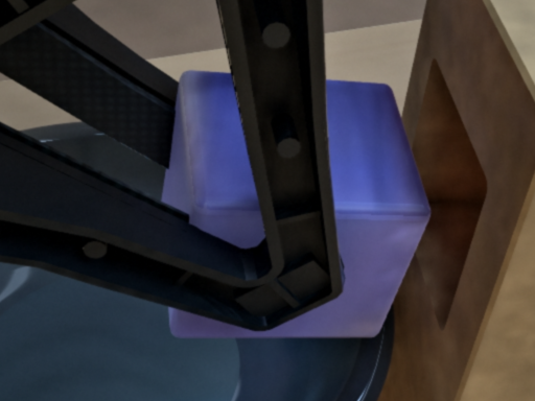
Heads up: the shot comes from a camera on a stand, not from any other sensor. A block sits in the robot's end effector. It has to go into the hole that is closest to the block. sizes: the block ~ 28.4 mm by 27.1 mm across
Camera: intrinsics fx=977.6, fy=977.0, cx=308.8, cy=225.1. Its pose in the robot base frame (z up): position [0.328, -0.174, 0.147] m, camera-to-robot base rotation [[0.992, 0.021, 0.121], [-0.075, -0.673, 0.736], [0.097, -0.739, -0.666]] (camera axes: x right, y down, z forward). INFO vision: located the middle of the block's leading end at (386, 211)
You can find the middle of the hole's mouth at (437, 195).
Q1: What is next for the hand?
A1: Swing the block's back end 4 deg toward the bottom of the picture and 4 deg to the far side, pivoting on its leading end. Roll it 3 deg counterclockwise, as seen from its back end. Shift the block 2.2 mm toward the top of the picture and 5.3 mm to the near side. Then guide it straight in.
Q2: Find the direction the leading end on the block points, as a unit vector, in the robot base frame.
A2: [0.99, 0.10, -0.10]
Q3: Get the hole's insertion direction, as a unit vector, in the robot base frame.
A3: [1.00, 0.09, 0.00]
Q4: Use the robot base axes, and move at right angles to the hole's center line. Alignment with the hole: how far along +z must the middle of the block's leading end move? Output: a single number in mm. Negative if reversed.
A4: +5.1
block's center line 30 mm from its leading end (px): (185, 205)
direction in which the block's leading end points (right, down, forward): [0.97, 0.03, 0.26]
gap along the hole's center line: 6.4 mm
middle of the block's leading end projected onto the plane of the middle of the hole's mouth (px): (427, 210)
